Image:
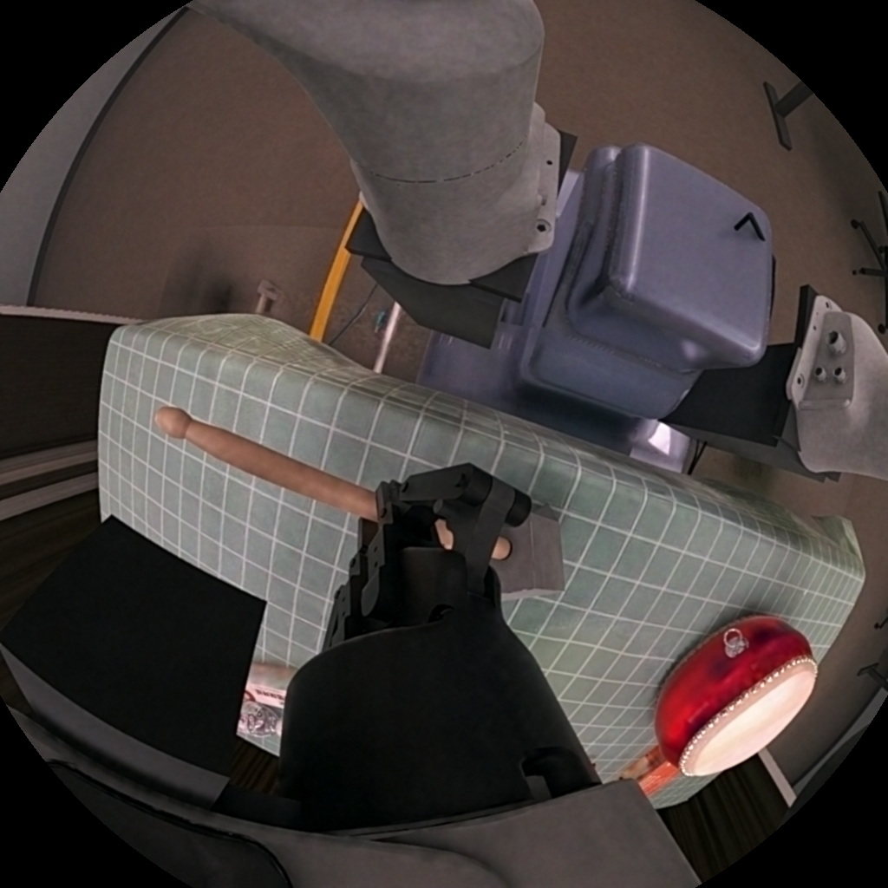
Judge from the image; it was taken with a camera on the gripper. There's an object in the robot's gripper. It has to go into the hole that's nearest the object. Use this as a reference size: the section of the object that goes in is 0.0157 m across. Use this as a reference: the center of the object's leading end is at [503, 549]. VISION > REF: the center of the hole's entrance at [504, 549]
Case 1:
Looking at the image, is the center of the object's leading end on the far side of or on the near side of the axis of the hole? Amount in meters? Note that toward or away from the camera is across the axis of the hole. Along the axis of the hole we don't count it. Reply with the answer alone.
near side, 0.002 m

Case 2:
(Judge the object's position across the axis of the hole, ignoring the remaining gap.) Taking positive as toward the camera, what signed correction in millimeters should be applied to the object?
-2 mm

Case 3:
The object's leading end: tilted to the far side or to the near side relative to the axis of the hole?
far side
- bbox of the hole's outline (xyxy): [496, 538, 512, 560]
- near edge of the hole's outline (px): [512, 550]
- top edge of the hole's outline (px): [506, 538]
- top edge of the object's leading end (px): [506, 540]
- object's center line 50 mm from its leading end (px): [453, 533]
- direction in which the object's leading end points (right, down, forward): [0.76, 0.39, 0.52]
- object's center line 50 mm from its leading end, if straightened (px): [451, 537]
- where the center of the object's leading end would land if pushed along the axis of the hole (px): [505, 549]
